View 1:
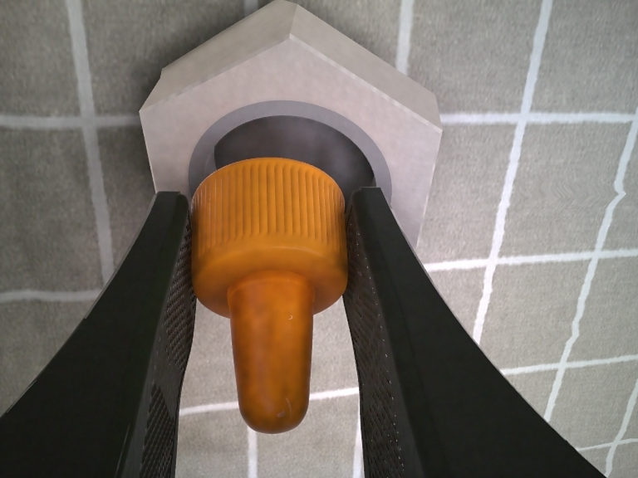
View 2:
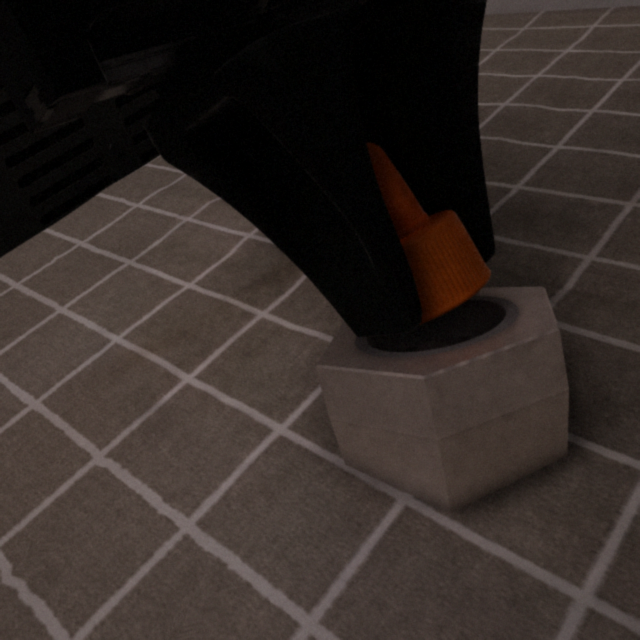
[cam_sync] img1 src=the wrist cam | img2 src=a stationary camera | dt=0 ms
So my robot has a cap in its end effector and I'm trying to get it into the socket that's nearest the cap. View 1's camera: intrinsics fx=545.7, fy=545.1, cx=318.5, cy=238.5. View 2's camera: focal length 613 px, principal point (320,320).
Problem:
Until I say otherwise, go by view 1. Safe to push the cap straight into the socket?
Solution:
No. Swing the cap's back end 10° to the left and 11° nearer to the camera, pivoting on its leading end. Move the cap 0.37 cm to the right. Then push it straight in.
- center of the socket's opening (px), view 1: (289,193)
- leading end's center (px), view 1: (269,208)
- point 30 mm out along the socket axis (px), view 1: (272,294)
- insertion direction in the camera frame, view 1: [0.06, -0.66, 0.75]
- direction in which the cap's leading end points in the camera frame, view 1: [-0.08, -0.81, 0.58]
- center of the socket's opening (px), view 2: (434,323)
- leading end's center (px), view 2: (437,299)
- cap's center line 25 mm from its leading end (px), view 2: (393,219)
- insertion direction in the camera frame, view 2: [0.25, 0.93, 0.27]
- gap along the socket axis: 0.56 cm
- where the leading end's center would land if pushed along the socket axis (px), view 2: (441,318)
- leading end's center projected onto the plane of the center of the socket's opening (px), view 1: (272,192)
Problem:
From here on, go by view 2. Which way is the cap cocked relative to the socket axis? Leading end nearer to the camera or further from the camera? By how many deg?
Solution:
nearer, 1°
